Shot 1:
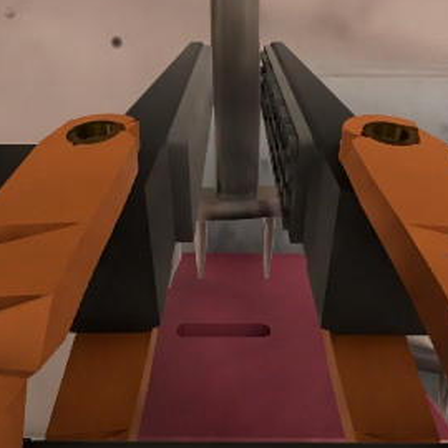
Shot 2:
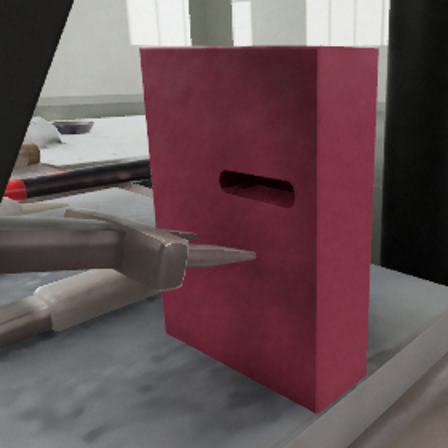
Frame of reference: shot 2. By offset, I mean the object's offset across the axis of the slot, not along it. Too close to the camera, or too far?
Too far.

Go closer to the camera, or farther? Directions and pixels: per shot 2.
Closer.

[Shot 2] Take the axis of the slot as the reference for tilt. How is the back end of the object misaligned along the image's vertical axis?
Tilted up

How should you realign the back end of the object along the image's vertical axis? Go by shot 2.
Tilt it down

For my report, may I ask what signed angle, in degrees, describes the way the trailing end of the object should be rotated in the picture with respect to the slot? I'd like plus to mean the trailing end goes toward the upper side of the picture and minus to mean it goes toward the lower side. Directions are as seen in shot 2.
-14°

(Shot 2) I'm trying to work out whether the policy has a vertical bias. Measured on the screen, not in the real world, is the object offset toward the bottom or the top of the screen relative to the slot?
Bottom

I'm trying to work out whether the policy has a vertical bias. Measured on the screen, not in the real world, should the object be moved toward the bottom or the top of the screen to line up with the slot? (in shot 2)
Top

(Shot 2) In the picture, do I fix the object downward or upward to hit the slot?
Fix it upward in the picture.

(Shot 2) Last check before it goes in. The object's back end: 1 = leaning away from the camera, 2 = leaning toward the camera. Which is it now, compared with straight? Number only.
2
